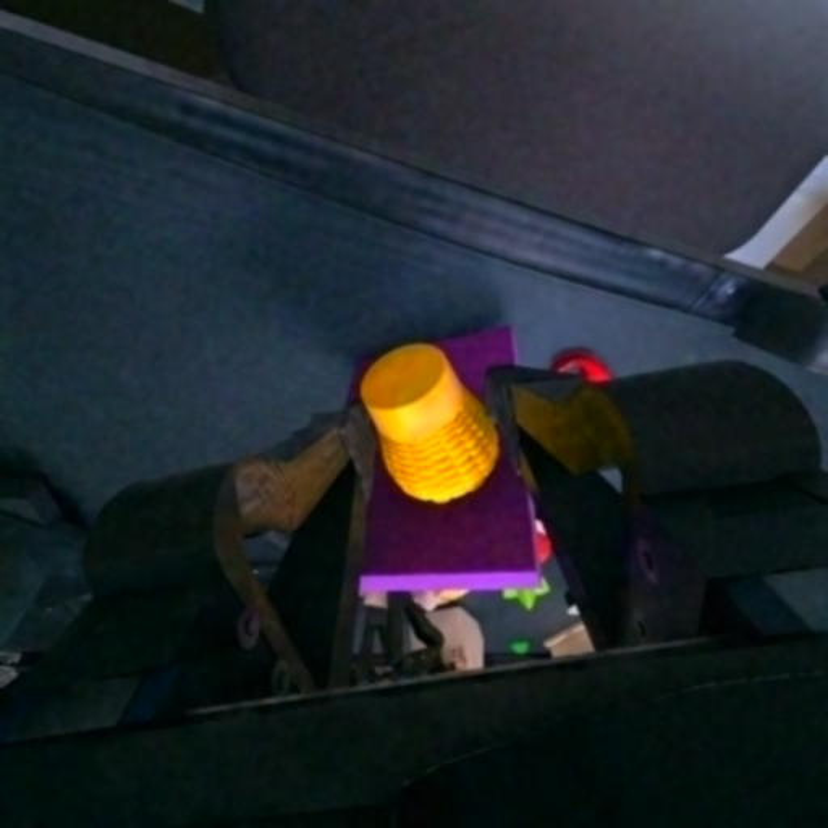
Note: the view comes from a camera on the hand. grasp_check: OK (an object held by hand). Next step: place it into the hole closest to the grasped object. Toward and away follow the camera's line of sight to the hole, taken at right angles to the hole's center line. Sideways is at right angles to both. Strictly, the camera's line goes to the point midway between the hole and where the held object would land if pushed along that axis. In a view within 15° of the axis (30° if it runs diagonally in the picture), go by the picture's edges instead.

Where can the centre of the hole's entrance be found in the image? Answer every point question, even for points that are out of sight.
(445, 455)

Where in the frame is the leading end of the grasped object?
(445, 454)

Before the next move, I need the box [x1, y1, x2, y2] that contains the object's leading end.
[395, 413, 499, 503]

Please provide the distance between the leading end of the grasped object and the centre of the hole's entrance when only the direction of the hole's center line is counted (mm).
14.0 mm

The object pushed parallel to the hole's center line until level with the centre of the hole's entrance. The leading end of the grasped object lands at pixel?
(456, 475)

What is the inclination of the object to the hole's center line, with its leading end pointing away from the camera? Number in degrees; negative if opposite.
-1

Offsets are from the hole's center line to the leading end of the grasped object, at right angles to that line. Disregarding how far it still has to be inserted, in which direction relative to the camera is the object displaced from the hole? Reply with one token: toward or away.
toward
